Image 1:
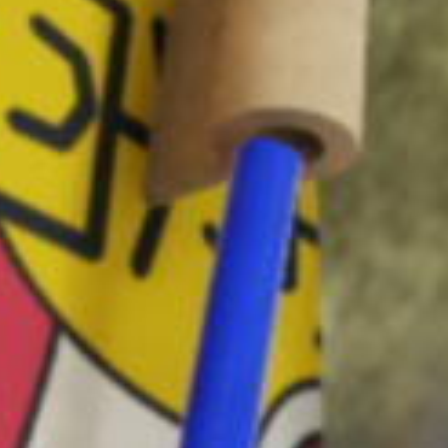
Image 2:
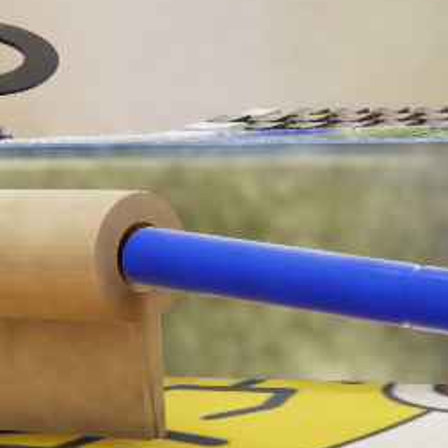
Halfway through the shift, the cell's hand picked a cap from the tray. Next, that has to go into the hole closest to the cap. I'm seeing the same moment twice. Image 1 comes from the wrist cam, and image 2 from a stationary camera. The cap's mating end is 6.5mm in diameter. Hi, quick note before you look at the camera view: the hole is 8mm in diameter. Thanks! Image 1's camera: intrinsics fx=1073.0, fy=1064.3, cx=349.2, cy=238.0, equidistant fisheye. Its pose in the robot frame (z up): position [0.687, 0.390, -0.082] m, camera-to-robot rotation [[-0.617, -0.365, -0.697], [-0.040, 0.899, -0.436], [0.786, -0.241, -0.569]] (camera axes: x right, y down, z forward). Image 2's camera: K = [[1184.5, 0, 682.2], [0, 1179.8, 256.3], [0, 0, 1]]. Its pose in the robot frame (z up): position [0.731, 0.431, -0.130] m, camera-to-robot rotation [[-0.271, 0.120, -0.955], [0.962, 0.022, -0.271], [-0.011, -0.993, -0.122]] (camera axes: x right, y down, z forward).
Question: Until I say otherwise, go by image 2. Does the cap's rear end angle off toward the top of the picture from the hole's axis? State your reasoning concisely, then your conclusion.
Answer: Leading end at (142, 255)
30 mm back along its center line: (383, 291)
If it were straight, that would be at (386, 262)
The difference has a component of 29.4 px toward the bottom of the picture
At about 9.64 px/mm, that's 29.4 / 9.64 = 3.0 mm
Its rear end leans asin(3.0 / 30) = 6° that way, so its leading end points toward the top of the picture
=> No
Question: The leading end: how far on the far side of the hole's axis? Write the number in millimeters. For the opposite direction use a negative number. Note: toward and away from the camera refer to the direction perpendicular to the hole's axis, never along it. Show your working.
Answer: Image 2: leading end at (142, 255), hole at (143, 256)
Image 1: leading end at (268, 154), hole at (285, 146)
Let g be the gap along the axis, d the offset away from image 2's camera, and s the offset downward in image 2
s ≈ -0.1 mm
In image 2 it looks 0.0 mm out along the axis: 0.76 g + 0.65 d = 0.0
In image 1 it looks -1.5 mm across the axis (right is positive): 0.58 d - 0.81 s = -1.5
Solving: g = 2.3 mm, d = -2.7 mm
=> -2.7
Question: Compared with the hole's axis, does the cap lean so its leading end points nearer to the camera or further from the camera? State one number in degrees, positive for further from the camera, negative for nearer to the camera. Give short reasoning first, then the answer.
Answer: If it were straight, the cap would be seen about 50° from end-on
It's seen about 50° from end-on
Its rear end leans 50 - 50 = 0°
=> 0
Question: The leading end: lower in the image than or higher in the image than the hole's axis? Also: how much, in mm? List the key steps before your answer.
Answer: Leading end at (142, 255), hole at (143, 256)
Gap along the axis ≈ 2.3 mm
Pushed straight in, it lands at (125, 255)
Its miss has a component of 0.9 px toward the top of the picture
Scale that way ≈ 8.9 px/mm
Offset = 0.9 / 8.9 = 0.1 mm
=> 0.1 mm higher
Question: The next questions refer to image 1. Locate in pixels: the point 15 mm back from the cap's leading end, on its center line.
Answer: (242, 297)
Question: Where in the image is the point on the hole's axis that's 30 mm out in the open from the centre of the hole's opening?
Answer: (263, 438)
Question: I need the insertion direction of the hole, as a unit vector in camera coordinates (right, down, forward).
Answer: [0.04, -0.90, 0.44]
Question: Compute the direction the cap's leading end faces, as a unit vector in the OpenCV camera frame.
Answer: [0.13, -0.91, 0.39]
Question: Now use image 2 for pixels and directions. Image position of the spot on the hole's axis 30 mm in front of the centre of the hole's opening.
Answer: (380, 263)
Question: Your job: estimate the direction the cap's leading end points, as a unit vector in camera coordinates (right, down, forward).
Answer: [-0.95, -0.12, 0.28]
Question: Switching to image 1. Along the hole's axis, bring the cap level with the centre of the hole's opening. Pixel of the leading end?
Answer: (270, 133)
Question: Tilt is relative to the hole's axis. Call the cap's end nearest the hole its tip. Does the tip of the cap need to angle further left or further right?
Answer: Further left
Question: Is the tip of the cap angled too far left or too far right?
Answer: Too far right
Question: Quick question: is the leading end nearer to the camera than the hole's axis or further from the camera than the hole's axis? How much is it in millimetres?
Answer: 2.3 mm nearer
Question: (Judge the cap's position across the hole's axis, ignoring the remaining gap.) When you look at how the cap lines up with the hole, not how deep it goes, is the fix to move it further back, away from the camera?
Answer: Yes
